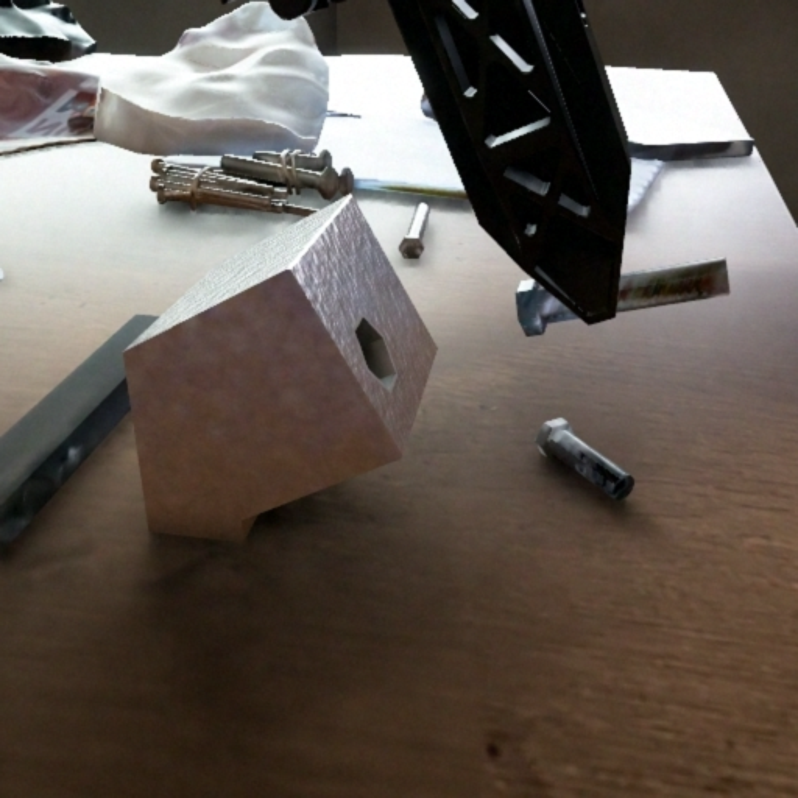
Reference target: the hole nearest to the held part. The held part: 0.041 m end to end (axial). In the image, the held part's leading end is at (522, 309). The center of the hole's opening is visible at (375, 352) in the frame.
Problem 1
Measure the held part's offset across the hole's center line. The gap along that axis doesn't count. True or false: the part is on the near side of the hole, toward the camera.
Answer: True
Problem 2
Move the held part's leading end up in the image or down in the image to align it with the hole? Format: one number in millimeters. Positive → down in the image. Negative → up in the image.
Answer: -4.1
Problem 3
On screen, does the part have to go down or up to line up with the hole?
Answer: Up
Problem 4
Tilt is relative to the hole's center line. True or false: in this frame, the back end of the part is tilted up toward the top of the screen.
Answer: False
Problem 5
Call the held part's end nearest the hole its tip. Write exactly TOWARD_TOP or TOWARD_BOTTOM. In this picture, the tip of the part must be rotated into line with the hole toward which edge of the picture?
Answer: TOWARD_BOTTOM
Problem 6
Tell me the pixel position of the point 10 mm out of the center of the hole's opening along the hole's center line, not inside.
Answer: (414, 335)
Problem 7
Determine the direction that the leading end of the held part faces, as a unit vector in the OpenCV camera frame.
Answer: [-0.92, 0.12, 0.38]
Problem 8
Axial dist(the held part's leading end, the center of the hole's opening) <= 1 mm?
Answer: no
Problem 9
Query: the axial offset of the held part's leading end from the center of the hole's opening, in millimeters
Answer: 35.3 mm
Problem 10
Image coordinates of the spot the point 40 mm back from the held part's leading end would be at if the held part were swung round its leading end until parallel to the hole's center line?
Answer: (711, 227)
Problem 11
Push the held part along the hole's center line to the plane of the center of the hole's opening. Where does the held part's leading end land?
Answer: (378, 371)
